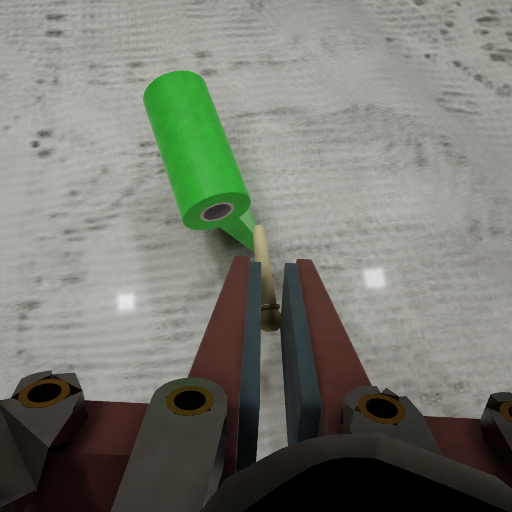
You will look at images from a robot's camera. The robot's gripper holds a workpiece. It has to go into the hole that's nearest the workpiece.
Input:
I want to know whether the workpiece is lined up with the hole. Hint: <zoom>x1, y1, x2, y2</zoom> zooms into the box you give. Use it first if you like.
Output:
<zoom>120, 130, 310, 320</zoom>
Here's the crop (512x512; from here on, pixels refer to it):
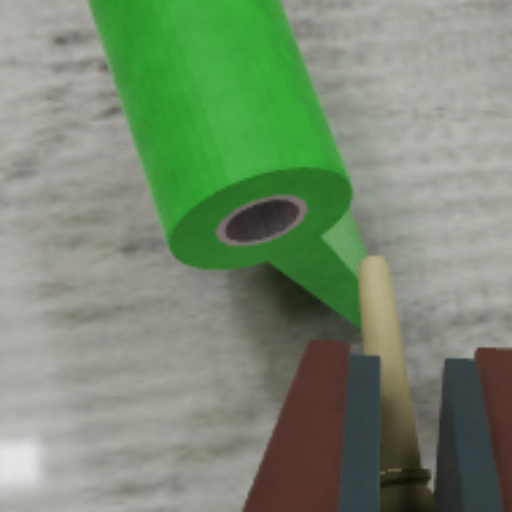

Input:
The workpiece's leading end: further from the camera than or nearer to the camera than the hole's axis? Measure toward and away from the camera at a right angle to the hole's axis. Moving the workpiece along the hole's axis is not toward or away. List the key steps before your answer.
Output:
Leading end at (372,259), hole at (262,221)
Gap along the axis ≈ 6.4 mm
Pushed straight in, it lands at (352,207)
Its miss has a component of 18.7 px further from the camera
Scale that way ≈ 4.14 px/mm
Offset = 18.7 / 4.14 = 4.5 mm
Answer: Further

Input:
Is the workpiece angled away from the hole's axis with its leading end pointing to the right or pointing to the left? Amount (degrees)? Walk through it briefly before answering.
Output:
Leading end at (372,259)
20 mm back along its center line: (395,445)
If it were straight, that would be at (438,430)
The difference has a component of 45.4 px to the left
At about 9.85 px/mm, that's 45.4 / 9.85 = 4.6 mm
Its tail end leans asin(4.6 / 20) = 13° that way, so its leading end points to the right
Answer: Right, 13°

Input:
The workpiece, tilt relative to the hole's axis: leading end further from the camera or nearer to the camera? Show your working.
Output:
If it were straight, the workpiece would be seen about 67° from end-on
It's seen about 73° from end-on
Its tail end leans 73 - 67 = 6° further from the camera, so its leading end points nearer to the camera
Answer: Nearer

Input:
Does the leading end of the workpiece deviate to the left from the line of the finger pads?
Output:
Yes

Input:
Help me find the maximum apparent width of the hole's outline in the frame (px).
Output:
77 px

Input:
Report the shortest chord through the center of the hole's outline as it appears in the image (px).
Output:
35 px

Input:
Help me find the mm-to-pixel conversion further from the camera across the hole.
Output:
4.3

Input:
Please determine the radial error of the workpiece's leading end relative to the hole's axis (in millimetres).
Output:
10.5 mm
